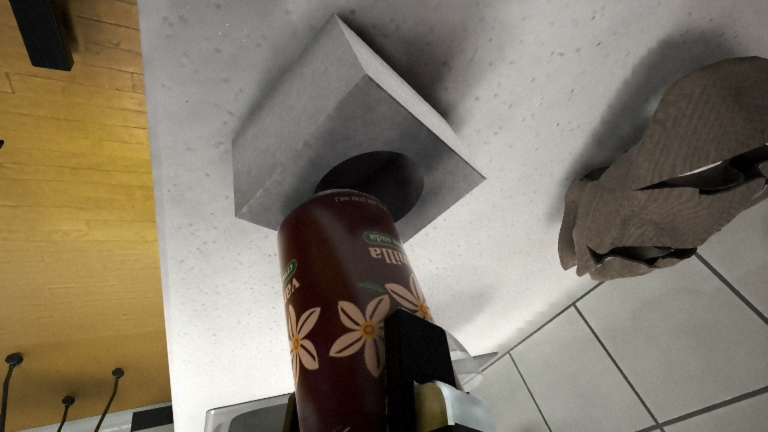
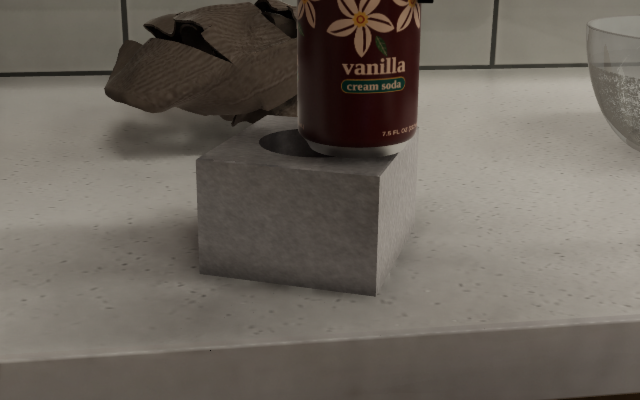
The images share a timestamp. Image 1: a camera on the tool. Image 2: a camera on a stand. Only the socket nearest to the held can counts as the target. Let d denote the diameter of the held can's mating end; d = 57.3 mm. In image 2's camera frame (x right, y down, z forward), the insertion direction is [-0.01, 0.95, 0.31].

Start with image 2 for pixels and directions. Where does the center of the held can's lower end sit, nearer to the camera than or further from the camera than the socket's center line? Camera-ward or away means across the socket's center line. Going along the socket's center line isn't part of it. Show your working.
Image 2: leading end at [356, 145], socket at [317, 142]
Image 1: leading end at [332, 221], socket at [369, 197]
Let g be the gap along the axis, d the offset away from image 2's camera, and s the offset to the right in image 2
s ≈ 19.4 mm
In image 2 it looks -1.7 mm out along the axis: 0.97 g + 0.25 d - 0.01 s = -1.7
In image 1 it looks -22.1 mm across the axis (right is positive): 0.71 d - 0.7 s = -22.1
Solving: g = 1.5 mm, d = -12.0 mm
=> nearer
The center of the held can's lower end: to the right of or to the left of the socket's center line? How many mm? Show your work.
Leading end at [356, 145], socket at [317, 142]
Gap along the axis ≈ 1.4 mm
Pushed straight in, it lands at [356, 148]
Its miss has a component of 39.5 px to the right
Scale that way ≈ 2.03 px/mm
Offset = 39.5 / 2.03 = 19.5 mm
=> right, 19.5 mm
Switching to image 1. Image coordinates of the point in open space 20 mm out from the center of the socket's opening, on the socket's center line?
[381, 227]
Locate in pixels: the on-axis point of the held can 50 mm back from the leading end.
[356, 309]
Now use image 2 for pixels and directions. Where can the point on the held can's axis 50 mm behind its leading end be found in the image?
[358, 42]
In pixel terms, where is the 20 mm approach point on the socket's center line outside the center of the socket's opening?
[317, 102]
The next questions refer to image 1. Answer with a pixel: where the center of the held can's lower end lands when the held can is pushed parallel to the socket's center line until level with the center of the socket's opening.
[332, 219]
